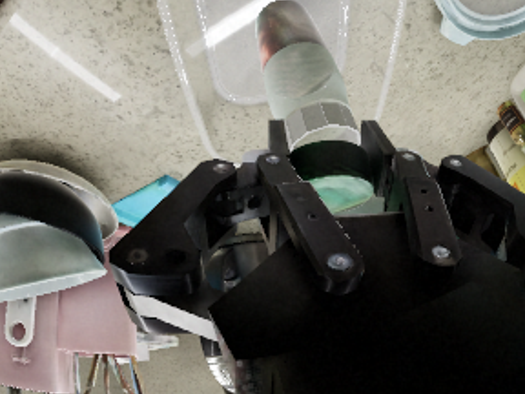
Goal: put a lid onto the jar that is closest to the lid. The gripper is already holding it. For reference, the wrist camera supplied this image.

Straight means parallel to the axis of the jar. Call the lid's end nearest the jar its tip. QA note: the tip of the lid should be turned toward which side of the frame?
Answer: Left
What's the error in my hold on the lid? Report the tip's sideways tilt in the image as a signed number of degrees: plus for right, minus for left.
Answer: 9°
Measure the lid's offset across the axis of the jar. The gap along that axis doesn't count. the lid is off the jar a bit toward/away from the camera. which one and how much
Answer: away, 3 mm
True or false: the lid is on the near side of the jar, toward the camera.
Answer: False
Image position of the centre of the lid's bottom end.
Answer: (325, 164)
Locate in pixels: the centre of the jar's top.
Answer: (324, 149)
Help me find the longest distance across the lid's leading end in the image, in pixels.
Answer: 88 px
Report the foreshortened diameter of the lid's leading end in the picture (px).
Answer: 45 px
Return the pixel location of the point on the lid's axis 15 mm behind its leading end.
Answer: (328, 193)
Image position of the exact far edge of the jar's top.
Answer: (330, 167)
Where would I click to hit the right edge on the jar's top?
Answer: (361, 137)
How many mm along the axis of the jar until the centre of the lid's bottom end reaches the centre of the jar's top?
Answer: 6 mm
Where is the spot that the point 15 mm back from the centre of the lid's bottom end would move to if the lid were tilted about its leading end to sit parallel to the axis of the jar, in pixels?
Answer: (333, 192)
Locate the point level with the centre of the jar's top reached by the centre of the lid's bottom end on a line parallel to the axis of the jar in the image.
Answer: (321, 154)
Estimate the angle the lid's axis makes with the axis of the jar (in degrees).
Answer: 9°
